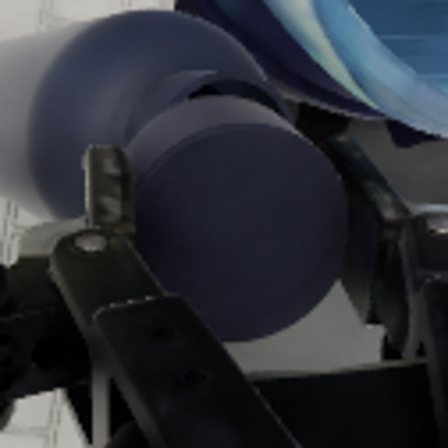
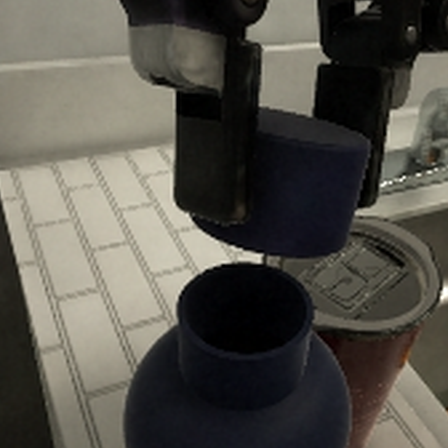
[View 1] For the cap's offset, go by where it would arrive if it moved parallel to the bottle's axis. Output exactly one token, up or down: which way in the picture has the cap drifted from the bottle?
down
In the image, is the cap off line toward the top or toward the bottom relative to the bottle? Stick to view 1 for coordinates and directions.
Toward the bottom
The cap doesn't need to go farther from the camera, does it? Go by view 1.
Yes, it does.
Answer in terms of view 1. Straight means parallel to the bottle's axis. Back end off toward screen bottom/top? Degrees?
Toward screen bottom, 13°
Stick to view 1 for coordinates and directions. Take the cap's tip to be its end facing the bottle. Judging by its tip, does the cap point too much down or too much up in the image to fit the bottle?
up
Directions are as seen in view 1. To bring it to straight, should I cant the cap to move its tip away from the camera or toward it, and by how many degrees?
Tip toward the camera, 13°
